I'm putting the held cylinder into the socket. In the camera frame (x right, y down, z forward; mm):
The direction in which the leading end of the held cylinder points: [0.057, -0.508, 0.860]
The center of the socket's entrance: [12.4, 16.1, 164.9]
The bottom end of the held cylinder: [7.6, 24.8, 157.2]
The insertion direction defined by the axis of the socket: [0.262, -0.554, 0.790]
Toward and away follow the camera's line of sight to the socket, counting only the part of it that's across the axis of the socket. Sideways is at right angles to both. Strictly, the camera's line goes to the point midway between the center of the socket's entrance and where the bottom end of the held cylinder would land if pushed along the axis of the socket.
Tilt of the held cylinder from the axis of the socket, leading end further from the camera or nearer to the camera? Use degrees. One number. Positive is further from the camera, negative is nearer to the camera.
7
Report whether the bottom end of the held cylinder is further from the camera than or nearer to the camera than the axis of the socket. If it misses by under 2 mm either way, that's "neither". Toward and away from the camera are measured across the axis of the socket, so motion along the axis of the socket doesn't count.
further
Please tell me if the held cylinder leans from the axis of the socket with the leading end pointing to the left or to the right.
left
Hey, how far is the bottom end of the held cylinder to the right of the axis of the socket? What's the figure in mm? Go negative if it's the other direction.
-1.2
